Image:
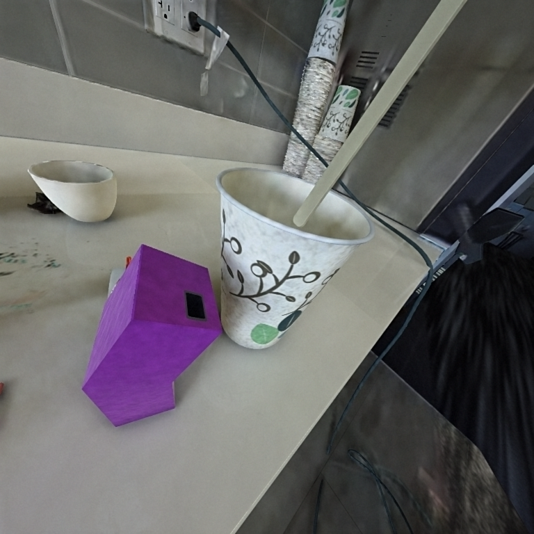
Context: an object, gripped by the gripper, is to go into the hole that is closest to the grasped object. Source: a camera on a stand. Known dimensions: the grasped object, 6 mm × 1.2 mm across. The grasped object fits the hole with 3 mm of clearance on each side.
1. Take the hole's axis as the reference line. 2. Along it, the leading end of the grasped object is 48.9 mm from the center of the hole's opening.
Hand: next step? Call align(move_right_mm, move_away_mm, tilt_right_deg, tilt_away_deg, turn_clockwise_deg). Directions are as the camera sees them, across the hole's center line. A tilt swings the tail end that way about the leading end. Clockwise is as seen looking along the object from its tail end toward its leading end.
align(-8.1, -5.6, 8, 6, 1)

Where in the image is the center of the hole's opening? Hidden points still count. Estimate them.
(195, 305)

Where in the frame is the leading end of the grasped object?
(296, 224)

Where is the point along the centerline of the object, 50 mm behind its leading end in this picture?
(416, 53)

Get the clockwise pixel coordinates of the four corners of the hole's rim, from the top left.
(185, 292), (201, 296), (205, 319), (188, 316)

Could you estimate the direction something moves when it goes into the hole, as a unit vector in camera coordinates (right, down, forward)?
[-0.65, 0.69, 0.31]

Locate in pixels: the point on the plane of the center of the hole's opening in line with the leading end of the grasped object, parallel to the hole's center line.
(216, 311)

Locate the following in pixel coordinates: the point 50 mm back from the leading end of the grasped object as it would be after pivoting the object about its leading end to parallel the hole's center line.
(425, 84)
